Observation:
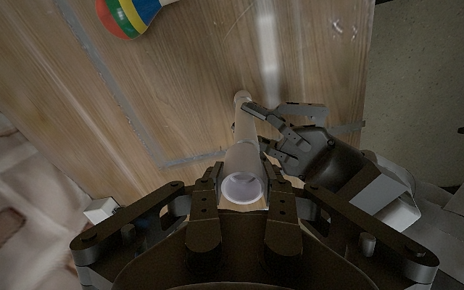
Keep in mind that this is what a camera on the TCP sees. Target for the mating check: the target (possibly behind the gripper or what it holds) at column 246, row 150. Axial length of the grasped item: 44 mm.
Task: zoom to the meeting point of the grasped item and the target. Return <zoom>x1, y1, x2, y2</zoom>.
<zoom>210, 120, 310, 220</zoom>
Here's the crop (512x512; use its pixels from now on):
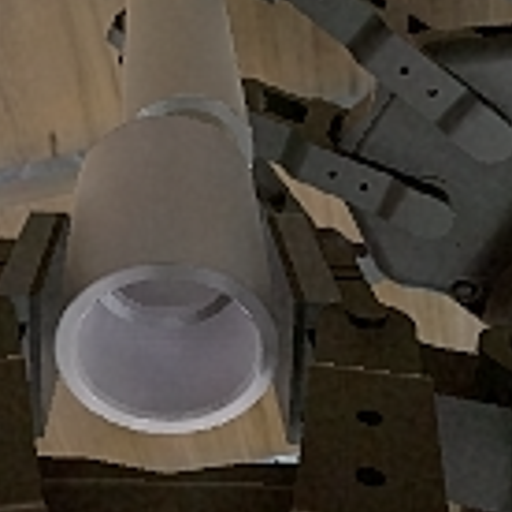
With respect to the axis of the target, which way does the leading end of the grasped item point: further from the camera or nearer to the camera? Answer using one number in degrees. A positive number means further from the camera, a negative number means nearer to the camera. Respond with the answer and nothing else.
2
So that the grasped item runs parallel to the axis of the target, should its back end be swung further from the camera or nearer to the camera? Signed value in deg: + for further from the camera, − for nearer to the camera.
2
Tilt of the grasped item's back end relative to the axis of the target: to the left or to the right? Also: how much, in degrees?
1 degree left
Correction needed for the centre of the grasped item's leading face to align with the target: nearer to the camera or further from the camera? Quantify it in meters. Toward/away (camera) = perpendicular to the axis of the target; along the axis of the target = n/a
0.0014 m nearer
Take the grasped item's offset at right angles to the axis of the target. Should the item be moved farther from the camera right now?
No
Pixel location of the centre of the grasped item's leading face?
(164, 191)
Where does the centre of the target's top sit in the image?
(186, 155)
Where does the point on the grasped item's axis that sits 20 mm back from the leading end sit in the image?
(165, 255)
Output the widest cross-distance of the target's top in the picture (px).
133
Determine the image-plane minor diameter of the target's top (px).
112
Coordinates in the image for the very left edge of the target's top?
(119, 158)
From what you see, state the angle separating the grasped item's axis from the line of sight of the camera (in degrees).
33
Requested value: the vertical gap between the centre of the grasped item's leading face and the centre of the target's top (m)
0.0102
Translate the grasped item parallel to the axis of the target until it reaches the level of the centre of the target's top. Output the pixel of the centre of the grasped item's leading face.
(163, 162)
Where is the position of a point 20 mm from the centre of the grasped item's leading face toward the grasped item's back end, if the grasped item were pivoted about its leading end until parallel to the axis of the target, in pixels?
(166, 258)
